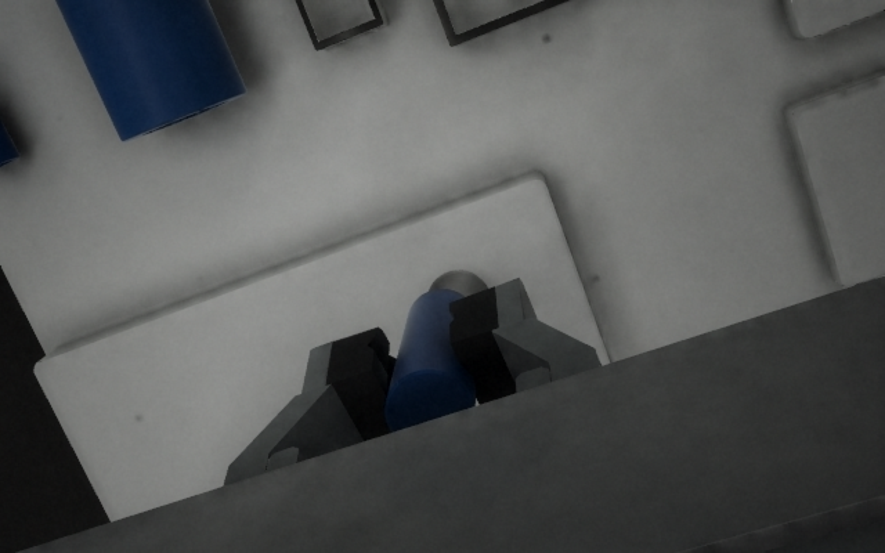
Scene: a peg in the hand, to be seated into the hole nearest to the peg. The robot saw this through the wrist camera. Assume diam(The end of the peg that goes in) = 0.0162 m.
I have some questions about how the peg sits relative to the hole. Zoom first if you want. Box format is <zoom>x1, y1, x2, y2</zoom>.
<zoom>290, 180, 600, 490</zoom>
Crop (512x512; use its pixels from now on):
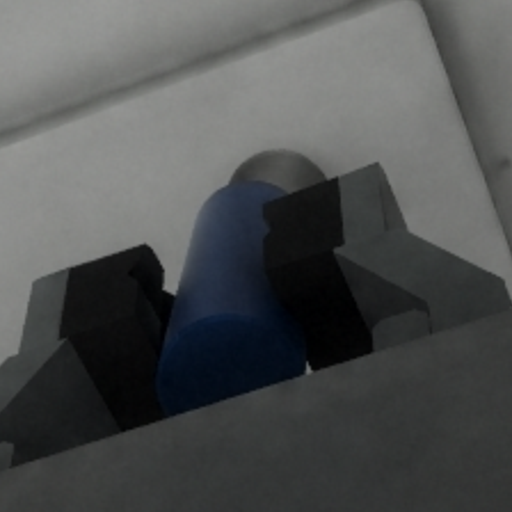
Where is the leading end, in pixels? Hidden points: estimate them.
[251, 235]
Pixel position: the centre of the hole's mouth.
[279, 200]
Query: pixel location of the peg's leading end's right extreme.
[310, 242]
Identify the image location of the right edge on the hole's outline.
[331, 207]
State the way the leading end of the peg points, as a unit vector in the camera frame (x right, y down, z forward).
[0.05, -0.28, 0.96]
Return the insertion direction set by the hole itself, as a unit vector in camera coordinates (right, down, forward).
[0.05, -0.26, 0.96]
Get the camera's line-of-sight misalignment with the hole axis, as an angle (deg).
17°
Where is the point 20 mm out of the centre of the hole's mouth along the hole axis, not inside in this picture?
[274, 239]
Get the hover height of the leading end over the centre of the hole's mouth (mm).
35.0 mm
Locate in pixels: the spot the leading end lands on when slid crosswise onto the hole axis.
[271, 272]
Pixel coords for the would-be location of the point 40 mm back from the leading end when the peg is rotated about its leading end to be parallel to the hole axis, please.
[235, 342]
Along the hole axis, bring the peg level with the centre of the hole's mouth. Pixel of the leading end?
[262, 168]
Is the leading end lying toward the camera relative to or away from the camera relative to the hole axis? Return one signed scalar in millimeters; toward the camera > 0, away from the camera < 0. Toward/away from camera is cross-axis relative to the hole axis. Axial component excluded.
5.0
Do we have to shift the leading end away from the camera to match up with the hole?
Yes
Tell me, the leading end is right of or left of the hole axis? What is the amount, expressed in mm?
Left, 3.3 mm
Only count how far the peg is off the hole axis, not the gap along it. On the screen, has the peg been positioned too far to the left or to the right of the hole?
It has been positioned too far to the left.
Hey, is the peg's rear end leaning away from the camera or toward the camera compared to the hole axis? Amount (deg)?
Away, 1°
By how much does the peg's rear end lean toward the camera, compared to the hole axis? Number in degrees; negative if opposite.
-1
